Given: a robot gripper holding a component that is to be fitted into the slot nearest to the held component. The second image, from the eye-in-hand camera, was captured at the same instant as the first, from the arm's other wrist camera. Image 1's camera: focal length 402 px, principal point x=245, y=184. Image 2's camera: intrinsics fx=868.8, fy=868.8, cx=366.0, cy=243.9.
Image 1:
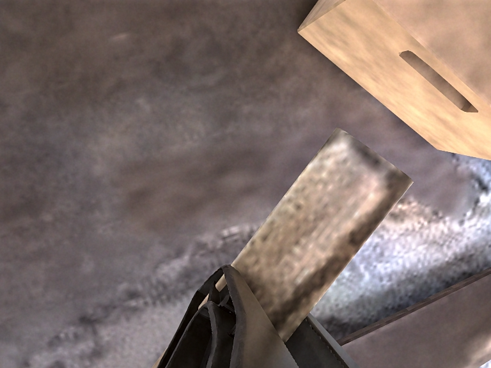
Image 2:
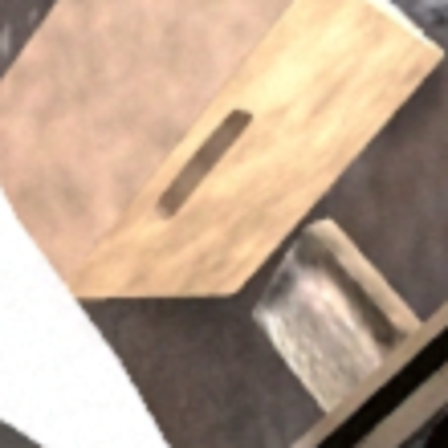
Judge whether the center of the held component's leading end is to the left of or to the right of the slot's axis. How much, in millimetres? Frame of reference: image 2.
right, 0.1 mm

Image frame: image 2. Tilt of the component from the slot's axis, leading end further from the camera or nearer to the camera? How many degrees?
further, 1°

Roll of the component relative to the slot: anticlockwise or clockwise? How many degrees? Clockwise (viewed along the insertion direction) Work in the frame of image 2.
anticlockwise, 23°

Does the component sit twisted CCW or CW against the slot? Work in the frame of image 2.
It sits twisted 23° CCW.

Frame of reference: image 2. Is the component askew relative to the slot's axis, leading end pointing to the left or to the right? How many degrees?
right, 1°

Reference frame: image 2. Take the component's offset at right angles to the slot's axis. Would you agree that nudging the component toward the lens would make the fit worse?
No

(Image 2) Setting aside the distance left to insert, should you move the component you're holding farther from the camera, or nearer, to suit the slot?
Nearer
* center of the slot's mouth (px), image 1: x=438, y=82
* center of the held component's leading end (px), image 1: x=374, y=154
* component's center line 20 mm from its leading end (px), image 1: x=323, y=219
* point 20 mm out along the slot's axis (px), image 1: x=385, y=152
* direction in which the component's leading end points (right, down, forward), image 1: [0.60, -0.79, -0.07]
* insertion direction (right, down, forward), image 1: [0.59, -0.80, -0.09]
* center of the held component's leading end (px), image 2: x=288, y=269
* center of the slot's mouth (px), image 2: x=198, y=167
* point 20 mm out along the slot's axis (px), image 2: x=277, y=258
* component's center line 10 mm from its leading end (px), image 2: x=329, y=319
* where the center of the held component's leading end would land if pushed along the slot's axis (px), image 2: x=204, y=173
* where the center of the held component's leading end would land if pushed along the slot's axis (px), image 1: x=430, y=80
